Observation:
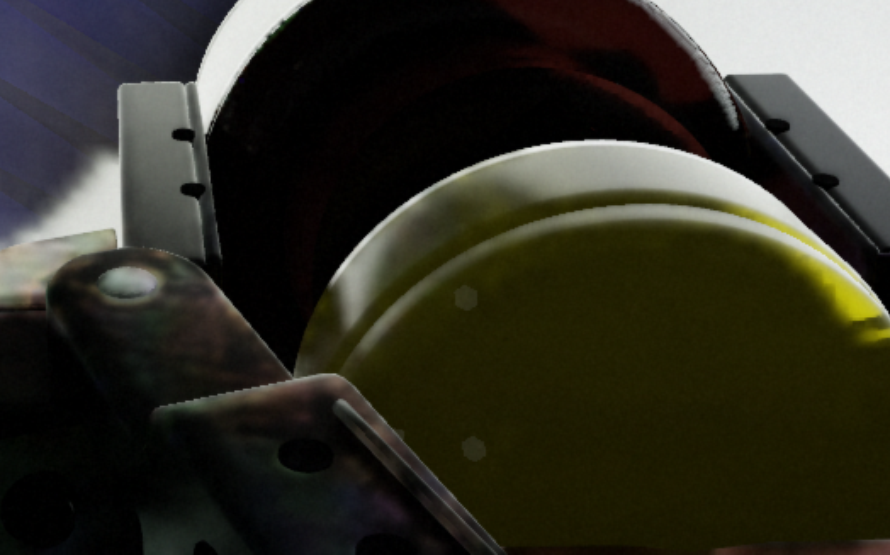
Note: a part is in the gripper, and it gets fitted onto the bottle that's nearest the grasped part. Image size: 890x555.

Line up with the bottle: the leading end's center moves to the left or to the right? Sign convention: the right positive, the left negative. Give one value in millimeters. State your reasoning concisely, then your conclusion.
Leading end at (573, 401), bottle at (529, 282)
Gap along the axis ≈ 8.5 mm
Pushed straight on, it lands at (549, 370)
Its miss has a component of 20.8 px to the right
Scale that way ≈ 13.6 px/mm
Offset = 20.8 / 13.6 = 1.5 mm
=> -1.5
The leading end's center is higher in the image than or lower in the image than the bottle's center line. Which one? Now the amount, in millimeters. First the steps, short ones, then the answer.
Leading end at (573, 401), bottle at (529, 282)
Gap along the axis ≈ 8.5 mm
Pushed straight on, it lands at (549, 370)
Its miss has a component of 87.5 px toward the bottom of the picture
Scale that way ≈ 13.29 px/mm
Offset = 87.5 / 13.29 = 6.6 mm
=> lower, 6.6 mm
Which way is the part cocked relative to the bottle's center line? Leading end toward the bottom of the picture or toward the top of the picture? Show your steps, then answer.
Leading end at (573, 401)
10 mm back along its center line: (613, 483)
If it were straight, that would be at (607, 443)
The difference has a component of 41.8 px toward the bottom of the picture
At about 15.32 px/mm, that's 41.8 / 15.32 = 2.7 mm
Its back end leans asin(2.7 / 10) = 16° that way, so its leading end points toward the top of the picture
=> up
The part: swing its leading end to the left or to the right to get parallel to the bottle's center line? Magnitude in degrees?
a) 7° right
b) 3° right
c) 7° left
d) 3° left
b
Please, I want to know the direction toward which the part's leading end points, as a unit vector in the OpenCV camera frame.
[0.00, -0.32, 0.95]
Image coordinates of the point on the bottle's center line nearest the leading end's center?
(552, 307)
